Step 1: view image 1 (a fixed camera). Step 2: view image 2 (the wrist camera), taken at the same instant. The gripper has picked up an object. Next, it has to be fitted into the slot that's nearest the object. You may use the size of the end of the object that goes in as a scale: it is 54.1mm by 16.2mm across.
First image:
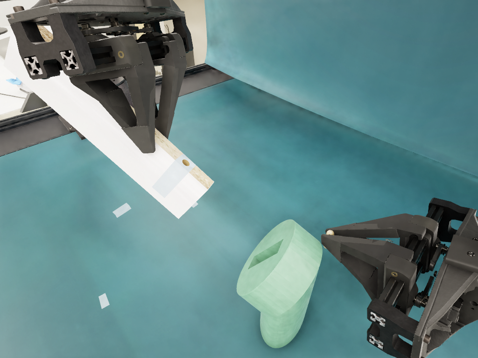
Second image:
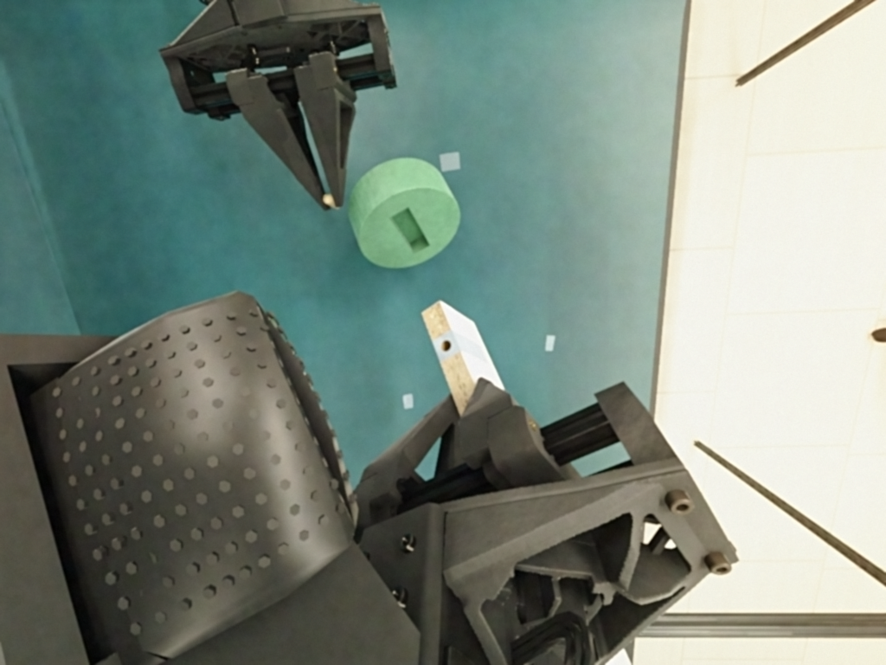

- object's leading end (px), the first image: (195, 200)
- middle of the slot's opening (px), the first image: (264, 254)
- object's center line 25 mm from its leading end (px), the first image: (177, 184)
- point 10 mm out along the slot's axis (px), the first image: (257, 249)
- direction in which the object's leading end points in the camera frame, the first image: [0.73, 0.68, 0.11]
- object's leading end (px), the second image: (449, 318)
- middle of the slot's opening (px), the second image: (411, 232)
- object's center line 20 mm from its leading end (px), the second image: (458, 339)
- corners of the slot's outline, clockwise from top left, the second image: (388, 217), (408, 206), (430, 245), (413, 254)
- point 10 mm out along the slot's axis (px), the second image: (415, 241)
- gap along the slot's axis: 89.6 mm
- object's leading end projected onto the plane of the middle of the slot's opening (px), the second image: (411, 234)
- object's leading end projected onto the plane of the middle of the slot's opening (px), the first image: (264, 255)
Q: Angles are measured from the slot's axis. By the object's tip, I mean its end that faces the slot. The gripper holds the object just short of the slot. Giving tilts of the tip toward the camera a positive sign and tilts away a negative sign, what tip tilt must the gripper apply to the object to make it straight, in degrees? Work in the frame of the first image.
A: +3°
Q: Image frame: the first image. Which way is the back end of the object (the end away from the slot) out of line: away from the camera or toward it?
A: Toward it
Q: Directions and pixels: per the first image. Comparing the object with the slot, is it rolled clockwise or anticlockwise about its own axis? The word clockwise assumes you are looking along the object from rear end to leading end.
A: anticlockwise
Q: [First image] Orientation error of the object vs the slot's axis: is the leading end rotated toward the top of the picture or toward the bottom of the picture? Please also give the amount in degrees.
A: 3° down
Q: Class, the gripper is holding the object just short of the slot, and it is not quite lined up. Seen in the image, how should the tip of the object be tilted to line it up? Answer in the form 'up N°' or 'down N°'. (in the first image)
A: up 3°
